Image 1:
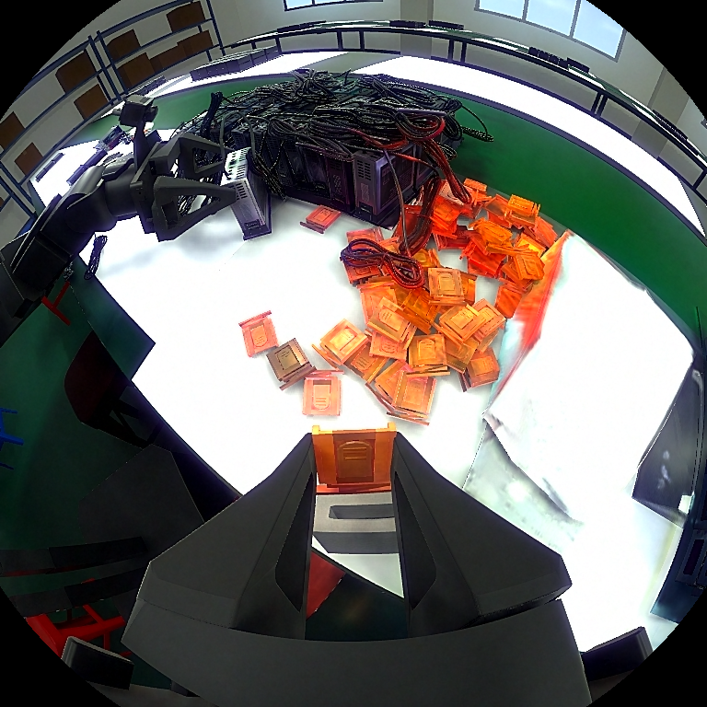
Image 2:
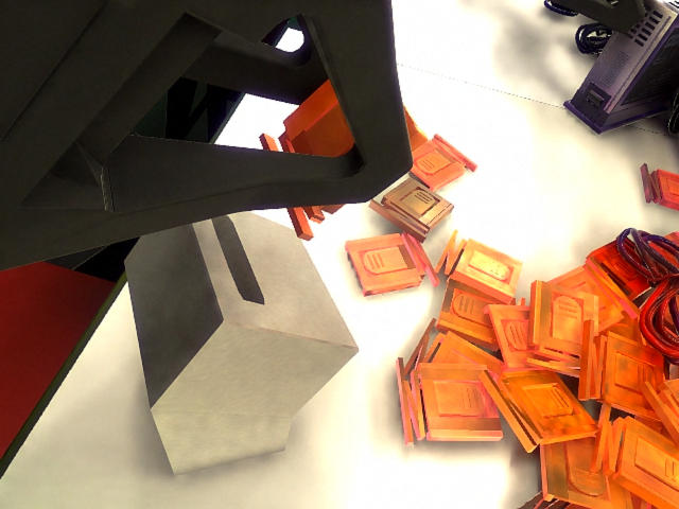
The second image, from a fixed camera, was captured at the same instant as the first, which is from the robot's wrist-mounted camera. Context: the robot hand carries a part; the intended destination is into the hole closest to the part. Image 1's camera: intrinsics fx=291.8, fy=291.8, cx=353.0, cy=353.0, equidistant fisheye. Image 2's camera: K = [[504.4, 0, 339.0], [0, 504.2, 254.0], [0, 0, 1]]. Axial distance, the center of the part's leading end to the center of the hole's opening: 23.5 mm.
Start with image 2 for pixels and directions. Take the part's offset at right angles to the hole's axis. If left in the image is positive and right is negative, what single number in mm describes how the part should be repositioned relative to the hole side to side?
-1.1 mm

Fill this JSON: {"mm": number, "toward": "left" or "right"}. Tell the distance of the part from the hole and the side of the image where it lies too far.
{"mm": 1.1, "toward": "left"}

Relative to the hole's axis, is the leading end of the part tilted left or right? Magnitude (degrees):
10° left

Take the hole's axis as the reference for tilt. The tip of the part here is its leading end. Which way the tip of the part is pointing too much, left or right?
It points too much to the left.

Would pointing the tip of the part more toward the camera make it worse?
No

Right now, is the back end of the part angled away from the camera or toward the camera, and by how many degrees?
Toward the camera, 6 degrees

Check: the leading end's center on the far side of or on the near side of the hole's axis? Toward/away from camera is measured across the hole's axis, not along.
near side

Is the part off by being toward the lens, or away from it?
Toward the lens, 1.1 mm.

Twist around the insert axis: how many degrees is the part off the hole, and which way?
8°, counterclockwise

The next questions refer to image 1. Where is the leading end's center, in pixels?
(355, 490)

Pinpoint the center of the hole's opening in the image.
(364, 511)

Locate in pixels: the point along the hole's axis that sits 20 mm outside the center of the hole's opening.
(356, 491)

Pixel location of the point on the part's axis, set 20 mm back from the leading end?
(354, 459)

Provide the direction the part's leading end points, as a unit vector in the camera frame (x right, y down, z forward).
[0.01, 0.89, 0.46]

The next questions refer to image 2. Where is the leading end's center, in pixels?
(282, 186)

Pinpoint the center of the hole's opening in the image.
(235, 253)

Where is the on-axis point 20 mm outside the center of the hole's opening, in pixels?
(278, 198)

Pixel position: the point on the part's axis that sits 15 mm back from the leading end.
(326, 149)

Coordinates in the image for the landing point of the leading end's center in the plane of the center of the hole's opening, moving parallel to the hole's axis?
(230, 252)

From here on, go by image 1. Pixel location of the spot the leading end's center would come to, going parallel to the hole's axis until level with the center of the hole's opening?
(365, 514)

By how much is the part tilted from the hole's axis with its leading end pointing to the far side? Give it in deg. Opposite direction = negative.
0
